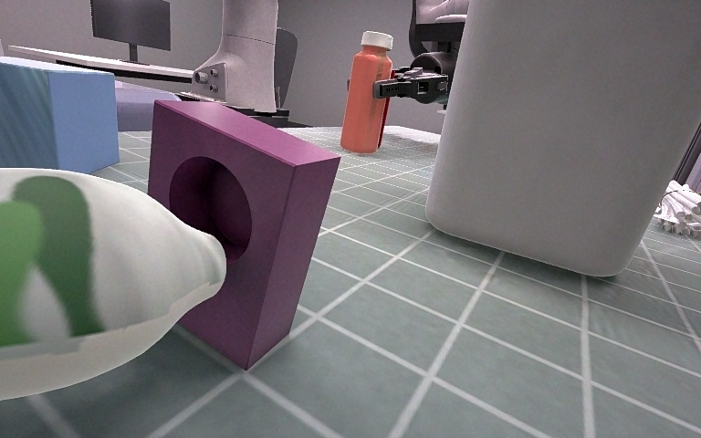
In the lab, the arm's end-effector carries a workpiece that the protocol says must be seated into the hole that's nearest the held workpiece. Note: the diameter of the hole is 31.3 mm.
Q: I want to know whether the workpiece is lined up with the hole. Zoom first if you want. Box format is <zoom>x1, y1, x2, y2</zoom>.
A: <zoom>0, 18, 420, 438</zoom>
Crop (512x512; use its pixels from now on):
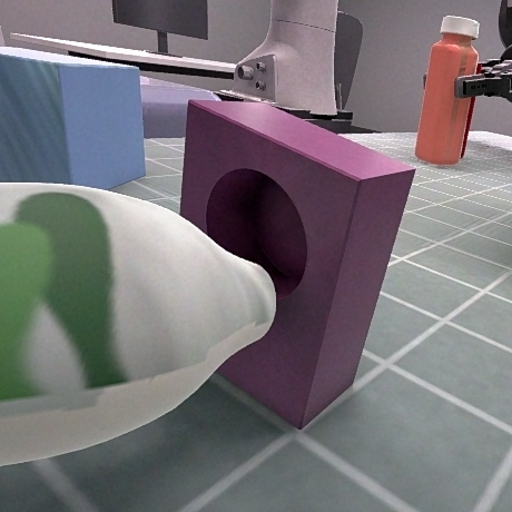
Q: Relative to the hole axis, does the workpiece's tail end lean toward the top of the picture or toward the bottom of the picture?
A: up
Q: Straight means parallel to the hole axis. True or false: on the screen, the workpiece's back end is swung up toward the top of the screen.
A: True
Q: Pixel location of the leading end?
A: (251, 301)
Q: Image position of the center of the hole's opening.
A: (253, 237)
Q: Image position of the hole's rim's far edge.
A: (213, 254)
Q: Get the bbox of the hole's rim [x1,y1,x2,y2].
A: [206, 168, 307, 301]
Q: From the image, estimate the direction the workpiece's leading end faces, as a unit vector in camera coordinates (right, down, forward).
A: [0.48, 0.05, 0.88]
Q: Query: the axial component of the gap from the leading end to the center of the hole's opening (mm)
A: 7.6
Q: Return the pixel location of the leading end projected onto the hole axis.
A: (226, 245)
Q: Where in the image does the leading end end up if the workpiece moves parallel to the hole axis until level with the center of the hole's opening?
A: (277, 290)
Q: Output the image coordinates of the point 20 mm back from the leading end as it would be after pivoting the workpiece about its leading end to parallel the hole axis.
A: (162, 341)
